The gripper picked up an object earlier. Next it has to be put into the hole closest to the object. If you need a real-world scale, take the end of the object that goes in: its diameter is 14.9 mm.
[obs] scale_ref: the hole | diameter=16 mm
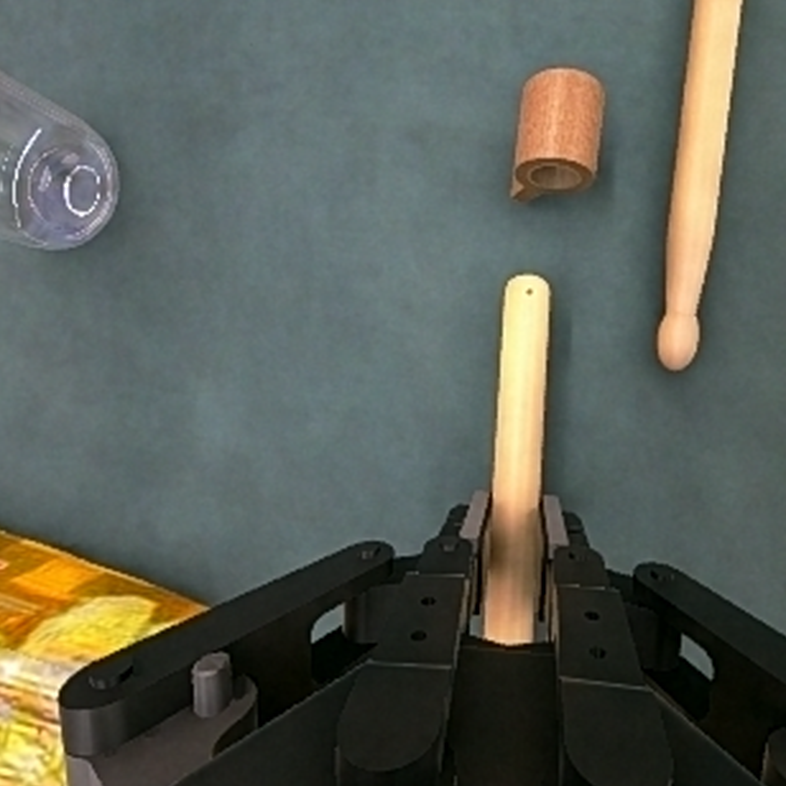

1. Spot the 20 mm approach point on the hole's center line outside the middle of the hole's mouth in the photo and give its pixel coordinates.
[546, 238]

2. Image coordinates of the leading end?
[528, 277]

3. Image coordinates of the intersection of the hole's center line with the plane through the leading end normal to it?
[542, 277]

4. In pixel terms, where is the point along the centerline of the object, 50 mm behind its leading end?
[519, 425]

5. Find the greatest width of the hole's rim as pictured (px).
48 px

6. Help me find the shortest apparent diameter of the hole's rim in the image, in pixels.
22 px

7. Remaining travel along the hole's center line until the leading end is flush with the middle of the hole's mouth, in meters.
0.0329 m

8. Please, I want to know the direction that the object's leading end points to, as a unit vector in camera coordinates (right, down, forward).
[0.06, -0.99, 0.08]

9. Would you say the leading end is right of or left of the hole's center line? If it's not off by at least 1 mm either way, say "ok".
Left

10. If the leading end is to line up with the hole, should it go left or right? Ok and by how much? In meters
Right, 0.0046 m

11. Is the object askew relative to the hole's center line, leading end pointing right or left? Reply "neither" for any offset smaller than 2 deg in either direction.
Left

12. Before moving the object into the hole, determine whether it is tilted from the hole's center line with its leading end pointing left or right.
Left

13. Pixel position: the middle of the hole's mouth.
[553, 177]

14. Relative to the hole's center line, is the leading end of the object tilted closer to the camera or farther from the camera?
Farther

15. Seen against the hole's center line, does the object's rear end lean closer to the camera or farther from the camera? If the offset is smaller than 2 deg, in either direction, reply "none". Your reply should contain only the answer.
Closer

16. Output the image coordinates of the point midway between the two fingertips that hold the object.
[514, 529]

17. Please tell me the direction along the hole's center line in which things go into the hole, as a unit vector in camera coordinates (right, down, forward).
[0.11, -0.99, -0.02]
